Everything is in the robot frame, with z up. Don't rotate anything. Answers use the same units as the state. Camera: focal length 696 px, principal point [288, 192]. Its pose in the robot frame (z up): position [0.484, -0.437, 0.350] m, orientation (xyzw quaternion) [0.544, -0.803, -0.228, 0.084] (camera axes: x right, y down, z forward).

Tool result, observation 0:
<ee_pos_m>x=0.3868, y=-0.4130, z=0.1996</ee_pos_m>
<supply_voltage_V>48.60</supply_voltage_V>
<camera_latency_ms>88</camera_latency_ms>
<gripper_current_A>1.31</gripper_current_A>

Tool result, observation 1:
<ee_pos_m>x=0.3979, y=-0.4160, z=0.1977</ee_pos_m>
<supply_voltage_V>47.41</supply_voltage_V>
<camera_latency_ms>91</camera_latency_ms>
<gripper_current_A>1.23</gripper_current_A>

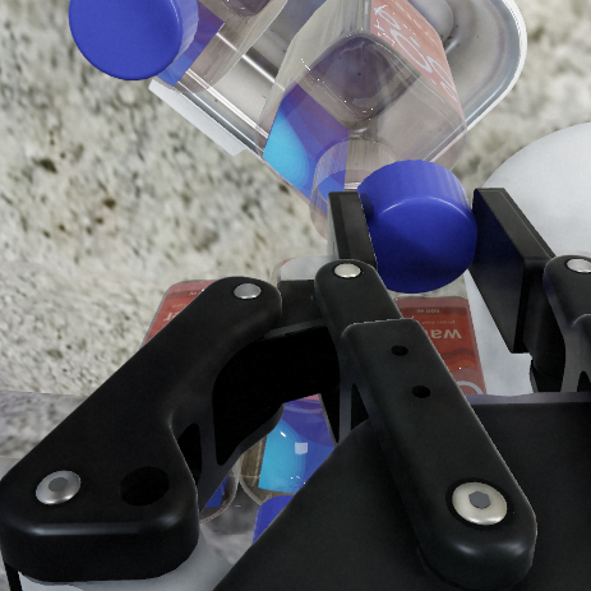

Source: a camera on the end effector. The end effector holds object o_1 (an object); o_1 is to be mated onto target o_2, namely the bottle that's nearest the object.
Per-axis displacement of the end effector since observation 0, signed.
x=0.0111, y=-0.0030, z=-0.0019
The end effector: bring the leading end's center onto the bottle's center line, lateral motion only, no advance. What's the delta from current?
x=-0.0003, y=0.0152, z=0.0000
